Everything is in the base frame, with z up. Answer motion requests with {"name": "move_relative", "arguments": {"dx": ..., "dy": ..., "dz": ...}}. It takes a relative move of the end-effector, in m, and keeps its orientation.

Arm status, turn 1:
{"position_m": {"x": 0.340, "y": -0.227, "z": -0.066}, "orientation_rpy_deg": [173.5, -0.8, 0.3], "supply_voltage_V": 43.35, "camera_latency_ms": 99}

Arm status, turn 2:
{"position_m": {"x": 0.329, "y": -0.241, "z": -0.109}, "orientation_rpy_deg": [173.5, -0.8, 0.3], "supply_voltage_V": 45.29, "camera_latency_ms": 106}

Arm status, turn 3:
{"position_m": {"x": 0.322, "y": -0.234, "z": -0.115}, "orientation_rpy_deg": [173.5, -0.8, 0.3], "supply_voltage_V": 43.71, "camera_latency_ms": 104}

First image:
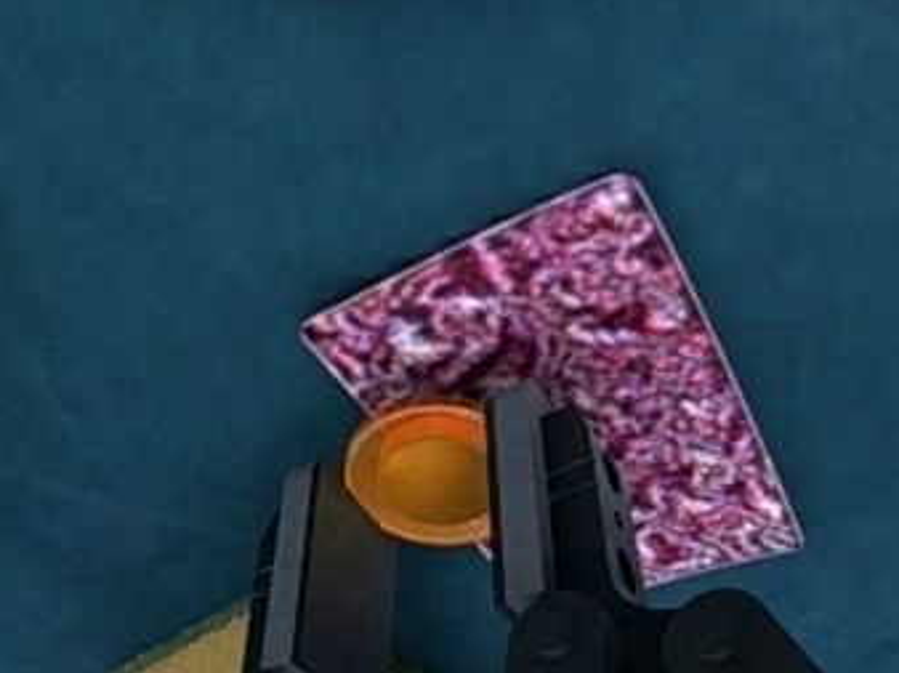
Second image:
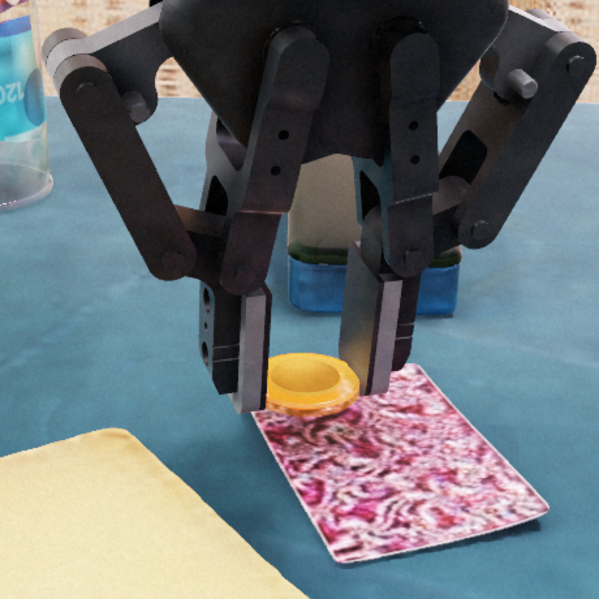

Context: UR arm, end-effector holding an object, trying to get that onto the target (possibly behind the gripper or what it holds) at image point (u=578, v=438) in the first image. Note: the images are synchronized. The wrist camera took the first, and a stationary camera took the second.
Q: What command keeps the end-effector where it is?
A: {"name": "move_relative", "arguments": {"dx": 0.000, "dy": 0.000, "dz": 0.000}}
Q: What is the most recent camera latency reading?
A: 104 ms
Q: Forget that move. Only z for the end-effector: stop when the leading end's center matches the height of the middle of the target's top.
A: {"name": "move_relative", "arguments": {"dx": 0.000, "dy": 0.000, "dz": -0.012}}
